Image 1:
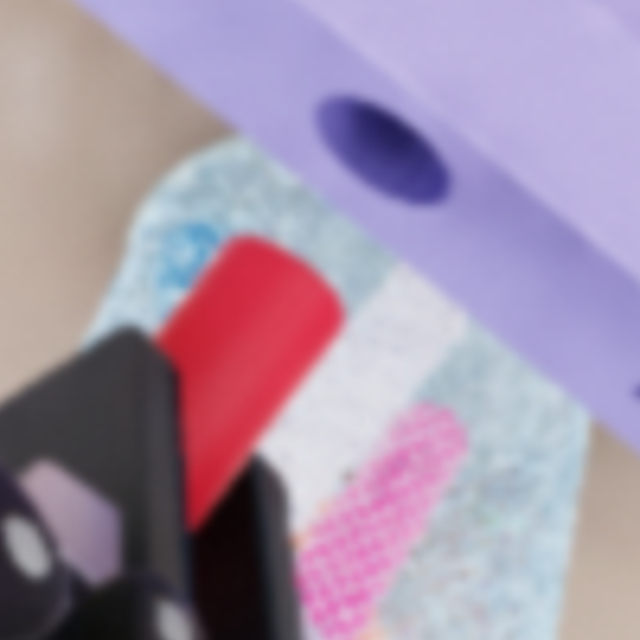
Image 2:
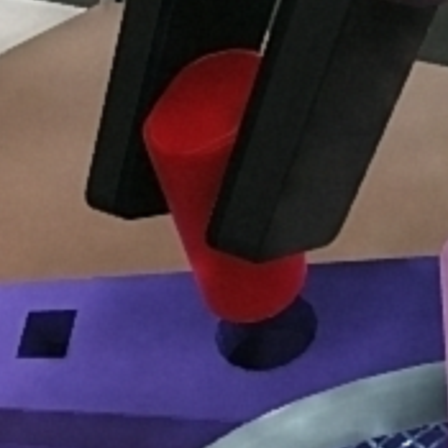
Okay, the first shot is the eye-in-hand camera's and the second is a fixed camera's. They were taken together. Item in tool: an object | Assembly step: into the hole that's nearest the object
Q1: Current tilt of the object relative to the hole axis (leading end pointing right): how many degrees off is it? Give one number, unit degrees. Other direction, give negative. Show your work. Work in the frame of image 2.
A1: Leading end at (253, 285)
30 mm back along its center line: (221, 157)
If it were straight, that would be at (229, 145)
The difference has a component of 9.8 px left
At about 9.14 px/mm, that's 9.8 / 9.14 = 1.1 mm
Its back end leans asin(1.1 / 30) = 2° that way, so its leading end points right
Answer: 2
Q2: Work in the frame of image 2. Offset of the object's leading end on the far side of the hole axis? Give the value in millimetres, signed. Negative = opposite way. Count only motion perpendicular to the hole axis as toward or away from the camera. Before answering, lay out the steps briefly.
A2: Image 2: leading end at (253, 285), hole at (264, 330)
Image 1: leading end at (291, 276), hole at (382, 152)
Let g be the gap along the axis, d the offset away from image 2's camera, and s the offset to the right in image 2
s ≈ -0.5 mm
In image 2 it looks 7.4 mm out along the axis: 0.53 g + 0.85 d = 7.4
In image 1 it looks 15.4 mm out along the axis: 0.89 g - 0.45 d - 0.06 s = 15.4
Solving: g = 16.5 mm, d = -1.6 mm
Answer: -1.6
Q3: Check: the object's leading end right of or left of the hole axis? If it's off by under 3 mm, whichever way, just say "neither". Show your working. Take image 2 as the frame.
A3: Leading end at (253, 285), hole at (264, 330)
Gap along the axis ≈ 16.5 mm
Pushed straight in, it lands at (262, 338)
Its miss has a component of 3.3 px left
Scale that way ≈ 6.26 px/mm
Offset = 3.3 / 6.26 = 0.5 mm
Answer: neither
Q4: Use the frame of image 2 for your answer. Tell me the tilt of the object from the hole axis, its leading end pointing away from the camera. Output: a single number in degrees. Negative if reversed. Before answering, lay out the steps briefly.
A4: If it were straight, the object would be seen about 35° from end-on
It's seen about 33° from end-on
Its back end leans 35 - 33 = 2° closer to the camera, so its leading end points farther from the camera
Answer: 2
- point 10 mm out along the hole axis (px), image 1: (330, 225)
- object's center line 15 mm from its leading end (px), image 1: (206, 389)
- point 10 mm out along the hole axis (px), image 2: (259, 298)
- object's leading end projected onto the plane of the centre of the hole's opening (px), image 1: (375, 156)
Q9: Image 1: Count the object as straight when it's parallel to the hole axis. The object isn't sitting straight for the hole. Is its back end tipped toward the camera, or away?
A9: Away
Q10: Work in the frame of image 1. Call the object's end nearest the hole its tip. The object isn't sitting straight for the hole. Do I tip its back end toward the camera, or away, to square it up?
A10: Toward
